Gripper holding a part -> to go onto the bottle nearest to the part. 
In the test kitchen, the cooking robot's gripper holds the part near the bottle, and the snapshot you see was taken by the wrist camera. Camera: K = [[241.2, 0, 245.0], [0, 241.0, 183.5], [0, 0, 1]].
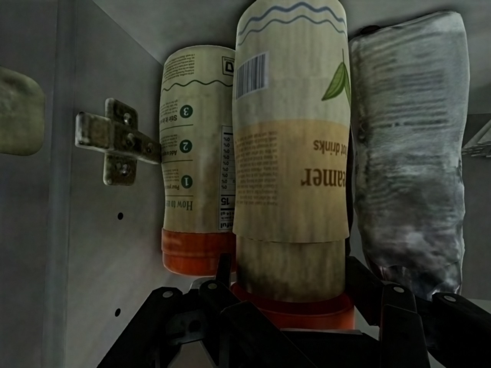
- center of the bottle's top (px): (288,278)
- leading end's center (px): (288,290)
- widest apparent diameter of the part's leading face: 126 px
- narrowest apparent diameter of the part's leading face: 39 px
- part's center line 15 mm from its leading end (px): (288,316)
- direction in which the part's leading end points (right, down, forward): [0.04, -0.99, 0.12]
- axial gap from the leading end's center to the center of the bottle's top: 5.2 mm
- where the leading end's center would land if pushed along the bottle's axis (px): (288,282)

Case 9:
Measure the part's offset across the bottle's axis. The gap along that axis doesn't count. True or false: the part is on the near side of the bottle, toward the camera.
True

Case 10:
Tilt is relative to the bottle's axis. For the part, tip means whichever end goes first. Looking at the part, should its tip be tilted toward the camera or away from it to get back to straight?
toward

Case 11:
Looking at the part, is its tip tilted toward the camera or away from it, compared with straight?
away

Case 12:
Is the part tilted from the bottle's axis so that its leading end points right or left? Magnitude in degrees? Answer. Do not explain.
1.4° right
